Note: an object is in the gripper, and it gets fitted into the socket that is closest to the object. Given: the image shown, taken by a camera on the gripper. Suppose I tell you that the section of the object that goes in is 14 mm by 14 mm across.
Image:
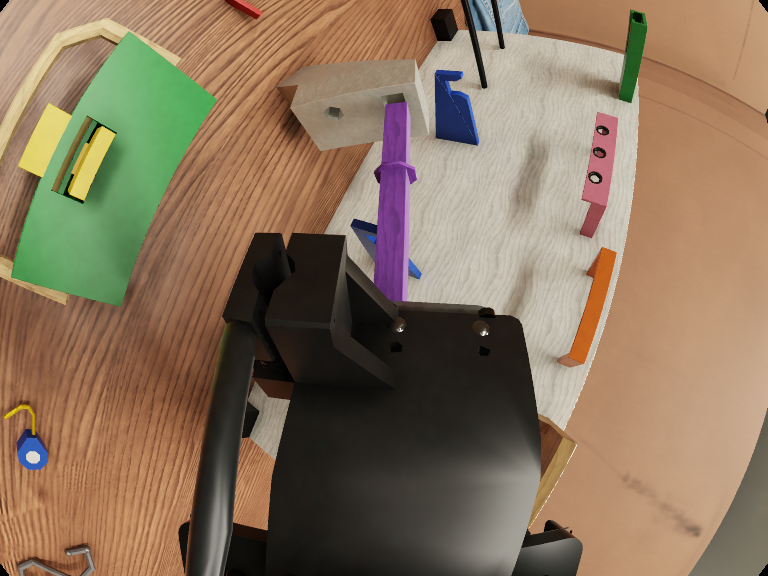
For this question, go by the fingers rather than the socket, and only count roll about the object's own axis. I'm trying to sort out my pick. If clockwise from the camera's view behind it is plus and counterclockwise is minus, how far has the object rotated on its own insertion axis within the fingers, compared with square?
-13°
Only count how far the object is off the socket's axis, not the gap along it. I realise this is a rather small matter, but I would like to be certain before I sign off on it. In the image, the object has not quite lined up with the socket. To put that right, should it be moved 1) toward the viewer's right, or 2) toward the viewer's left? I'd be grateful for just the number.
2
